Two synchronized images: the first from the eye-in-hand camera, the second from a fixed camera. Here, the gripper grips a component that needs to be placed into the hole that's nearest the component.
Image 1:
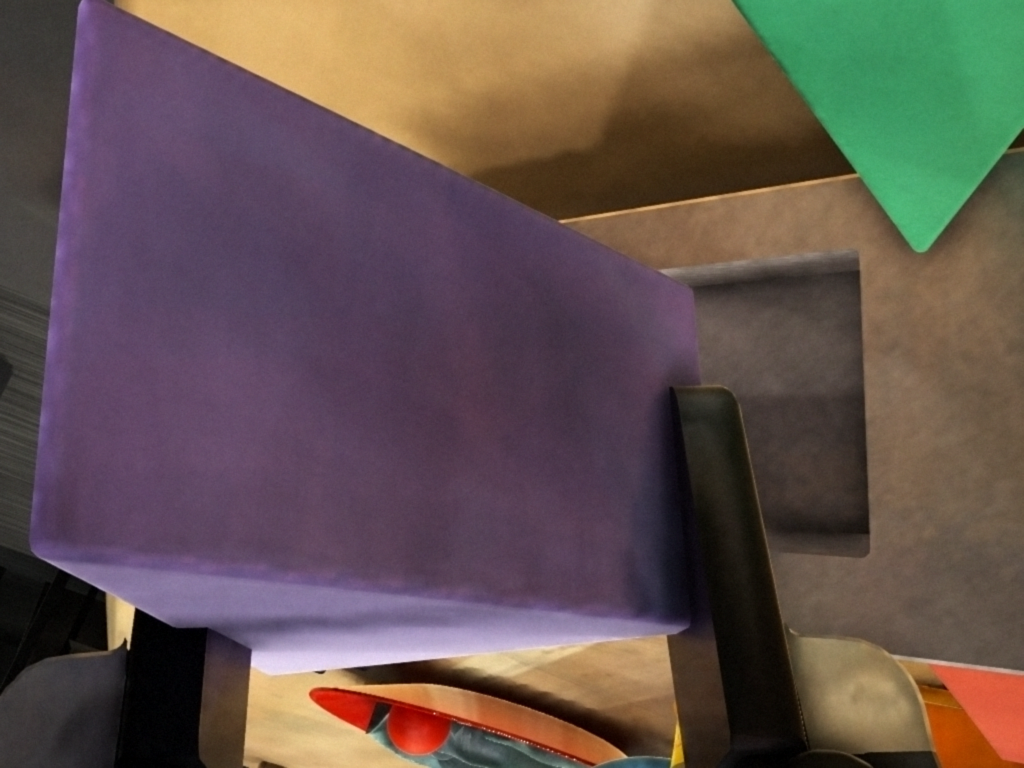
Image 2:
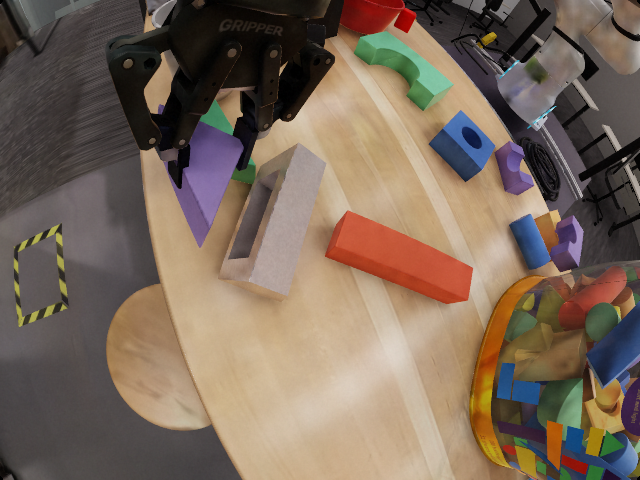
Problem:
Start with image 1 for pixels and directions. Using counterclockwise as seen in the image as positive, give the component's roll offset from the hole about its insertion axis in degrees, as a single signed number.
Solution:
11

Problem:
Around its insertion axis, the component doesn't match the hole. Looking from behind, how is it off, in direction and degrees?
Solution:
Counter-clockwise by 11°

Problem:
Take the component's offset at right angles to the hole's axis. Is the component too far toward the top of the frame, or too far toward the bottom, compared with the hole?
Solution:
Too far toward the bottom

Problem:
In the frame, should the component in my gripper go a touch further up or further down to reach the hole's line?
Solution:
up

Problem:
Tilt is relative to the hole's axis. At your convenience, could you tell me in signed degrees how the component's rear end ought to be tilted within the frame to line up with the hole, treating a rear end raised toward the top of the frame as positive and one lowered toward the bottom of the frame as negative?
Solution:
-12°

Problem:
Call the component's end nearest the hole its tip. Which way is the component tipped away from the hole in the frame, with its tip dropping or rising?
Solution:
dropping

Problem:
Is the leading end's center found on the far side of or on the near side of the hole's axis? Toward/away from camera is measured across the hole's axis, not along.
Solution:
far side
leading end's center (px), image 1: (459, 503)
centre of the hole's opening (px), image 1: (619, 407)
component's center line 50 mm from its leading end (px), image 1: (101, 437)
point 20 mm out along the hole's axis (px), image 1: (531, 410)
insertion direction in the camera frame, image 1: [0.66, 0.00, 0.75]
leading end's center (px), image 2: (223, 193)
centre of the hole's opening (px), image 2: (253, 214)
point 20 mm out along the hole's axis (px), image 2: (232, 202)
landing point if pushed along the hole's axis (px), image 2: (259, 213)
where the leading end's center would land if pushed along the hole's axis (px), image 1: (610, 486)
